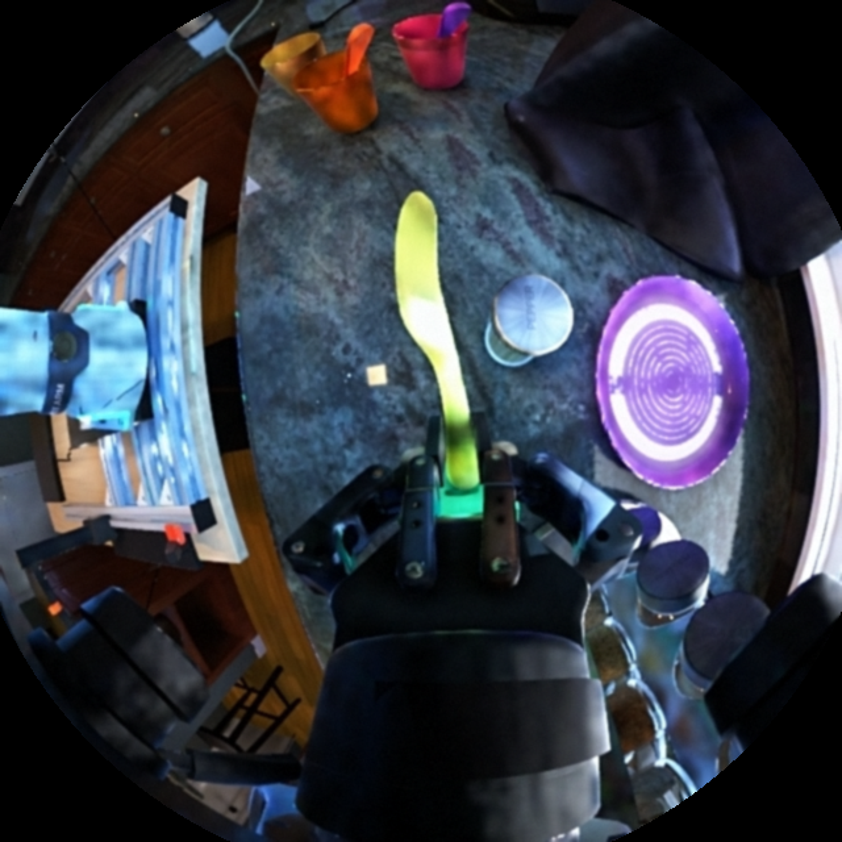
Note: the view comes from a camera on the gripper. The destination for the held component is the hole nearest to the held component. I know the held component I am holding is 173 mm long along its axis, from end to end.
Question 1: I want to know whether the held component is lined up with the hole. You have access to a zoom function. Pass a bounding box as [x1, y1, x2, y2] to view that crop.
[370, 400, 520, 550]
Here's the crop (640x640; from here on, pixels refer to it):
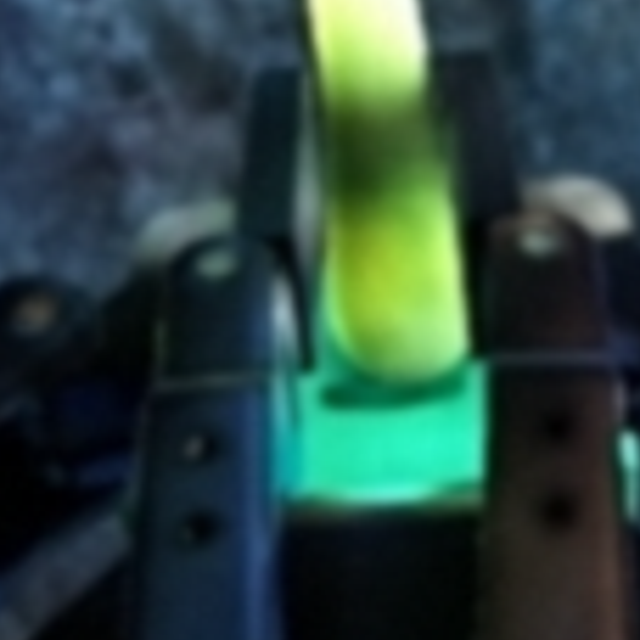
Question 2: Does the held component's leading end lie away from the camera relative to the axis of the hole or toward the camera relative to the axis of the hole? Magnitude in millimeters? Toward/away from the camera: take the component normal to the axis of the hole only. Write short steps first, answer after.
Leading end at (414, 373), hole at (392, 394)
Gap along the axis ≈ 1.0 mm
Pushed straight in, it lands at (414, 377)
Its miss has a component of 14.1 px away from the camera
Scale that way ≈ 4.74 px/mm
Offset = 14.1 / 4.74 = 3.0 mm
=> Away, 3.0 mm
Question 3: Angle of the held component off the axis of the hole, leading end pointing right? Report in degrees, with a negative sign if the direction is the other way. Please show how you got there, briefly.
Leading end at (414, 373)
50 mm back along its center line: (366, 123)
If it were straight, that would be at (382, 117)
The difference has a component of 16.3 px left
At about 7.57 px/mm, that's 16.3 / 7.57 = 2.2 mm
Its back end leans asin(2.2 / 50) = 3° that way, so its leading end points right
=> +3
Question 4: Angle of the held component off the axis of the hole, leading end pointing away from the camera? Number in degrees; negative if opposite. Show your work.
Leading end at (414, 373)
50 mm back along its center line: (366, 123)
If it were straight, that would be at (382, 117)
The difference has a component of 3.3 px toward the camera
At about 4.52 px/mm, that's 3.3 / 4.52 = 0.7 mm
Its back end leans asin(0.7 / 50) = 1° that way, so its leading end points away from the camera
=> +1
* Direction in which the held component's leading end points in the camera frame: [0.22, 0.79, 0.57]
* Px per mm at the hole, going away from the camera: 4.8
